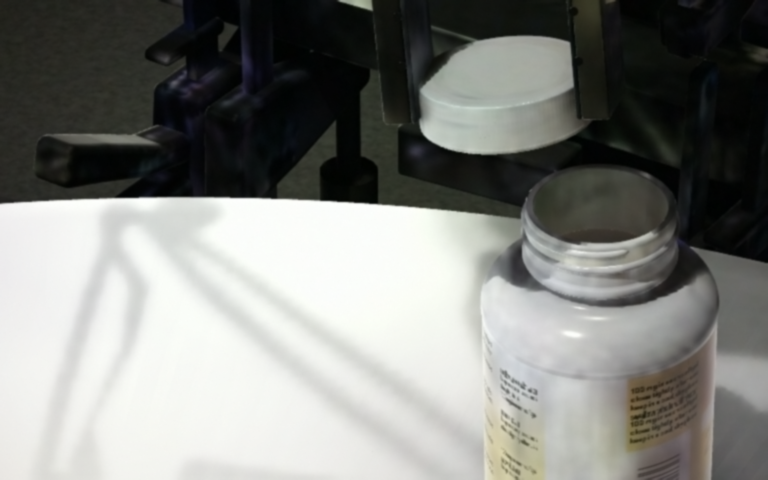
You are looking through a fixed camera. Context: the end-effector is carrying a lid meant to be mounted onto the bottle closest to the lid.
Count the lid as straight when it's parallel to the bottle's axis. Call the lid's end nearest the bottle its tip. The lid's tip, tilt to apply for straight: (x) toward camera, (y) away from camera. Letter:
y
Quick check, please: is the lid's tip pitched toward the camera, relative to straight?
Yes
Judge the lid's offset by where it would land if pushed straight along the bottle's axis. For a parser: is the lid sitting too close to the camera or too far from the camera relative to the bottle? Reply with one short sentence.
It is too close to the camera.
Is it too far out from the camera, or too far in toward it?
Too far in toward the camera, 6.8 mm.
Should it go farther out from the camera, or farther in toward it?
Farther out from the camera, 6.8 mm.
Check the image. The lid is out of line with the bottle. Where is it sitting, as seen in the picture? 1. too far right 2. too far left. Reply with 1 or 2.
2
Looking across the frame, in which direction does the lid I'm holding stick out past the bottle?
To the left.
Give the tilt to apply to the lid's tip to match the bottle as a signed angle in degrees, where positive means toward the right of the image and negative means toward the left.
-5.5°
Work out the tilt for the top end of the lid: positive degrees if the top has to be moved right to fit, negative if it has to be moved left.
+5.5°
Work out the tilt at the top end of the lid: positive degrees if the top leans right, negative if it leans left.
-5.5°
